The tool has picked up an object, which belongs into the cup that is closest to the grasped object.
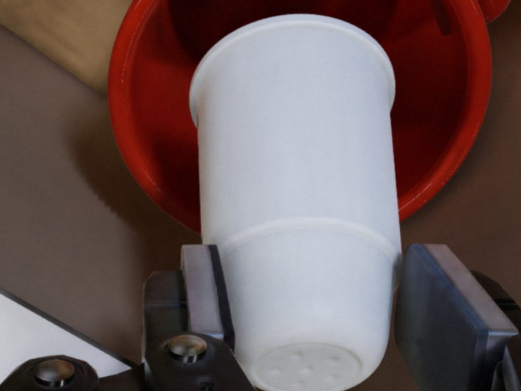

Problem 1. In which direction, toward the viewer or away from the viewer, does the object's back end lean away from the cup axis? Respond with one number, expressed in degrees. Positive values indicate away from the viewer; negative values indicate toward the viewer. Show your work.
If it were straight, the object would be seen about 26° from end-on
It's seen about 44° from end-on
Its back end leans 44 - 26 = 18° away from the viewer, so its leading end points toward the viewer
Answer: 18
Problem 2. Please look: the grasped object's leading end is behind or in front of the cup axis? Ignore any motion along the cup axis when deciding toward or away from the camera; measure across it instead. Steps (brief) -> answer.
Leading end at [290, 91], cup at [294, 103]
Gap along the axis ≈ 8.6 mm
Pushed straight in, it lands at [288, 74]
Its miss has a component of 29.2 px toward the viewer
Scale that way ≈ 3.88 px/mm
Offset = 29.2 / 3.88 = 7.5 mm
Answer: in front
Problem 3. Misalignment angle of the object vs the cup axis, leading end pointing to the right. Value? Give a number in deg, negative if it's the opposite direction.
2
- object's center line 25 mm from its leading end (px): [294, 174]
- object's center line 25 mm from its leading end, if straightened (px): [296, 144]
